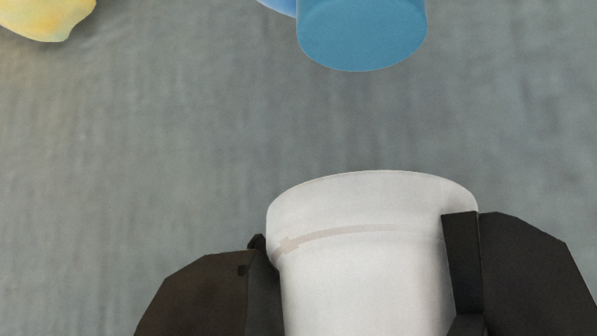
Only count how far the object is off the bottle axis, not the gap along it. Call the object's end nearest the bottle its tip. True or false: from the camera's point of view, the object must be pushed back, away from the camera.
False
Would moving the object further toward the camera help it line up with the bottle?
Yes
